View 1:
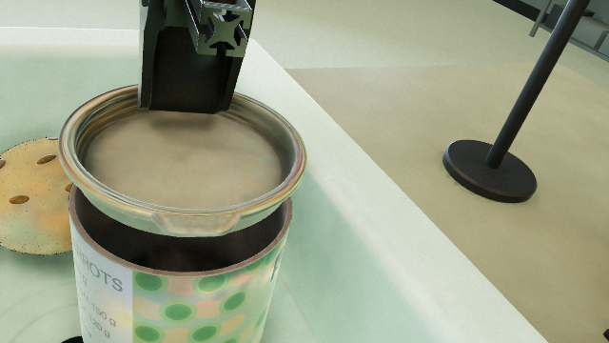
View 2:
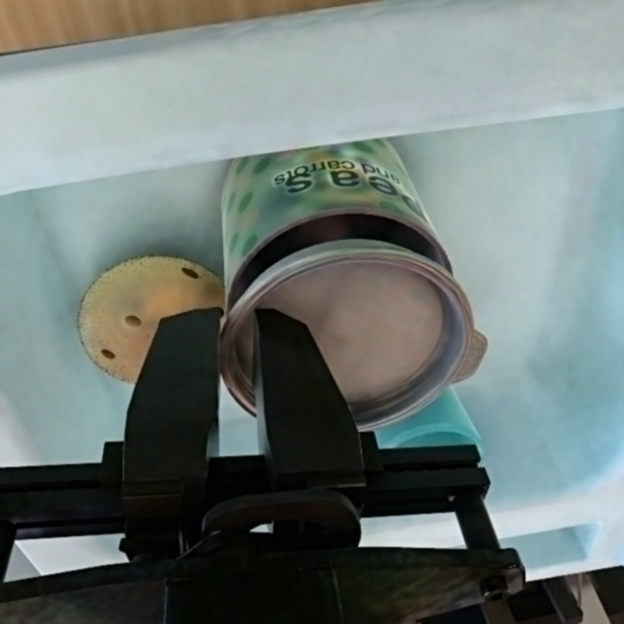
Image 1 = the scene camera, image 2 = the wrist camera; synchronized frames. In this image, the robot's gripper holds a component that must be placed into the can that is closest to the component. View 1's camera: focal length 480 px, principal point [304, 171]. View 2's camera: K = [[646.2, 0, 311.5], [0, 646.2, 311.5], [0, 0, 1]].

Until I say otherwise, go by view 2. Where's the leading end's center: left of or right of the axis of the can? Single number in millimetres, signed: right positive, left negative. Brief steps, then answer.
Leading end at [342, 330], can at [341, 306]
Gap along the axis ≈ 9.8 mm
Pushed straight in, it lands at [336, 307]
Its miss has a component of 4.6 px left
Scale that way ≈ 3.65 px/mm
Offset = 4.6 / 3.65 = 1.3 mm
Answer: -1.3
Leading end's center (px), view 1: [188, 164]
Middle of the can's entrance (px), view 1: [187, 193]
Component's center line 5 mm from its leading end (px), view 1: [190, 149]
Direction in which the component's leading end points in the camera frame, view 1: [-0.20, 0.79, 0.57]
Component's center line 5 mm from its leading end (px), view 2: [345, 344]
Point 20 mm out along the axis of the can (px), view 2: [354, 357]
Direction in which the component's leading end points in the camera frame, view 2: [-0.12, -0.65, 0.75]
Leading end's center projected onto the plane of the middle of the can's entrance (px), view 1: [186, 191]
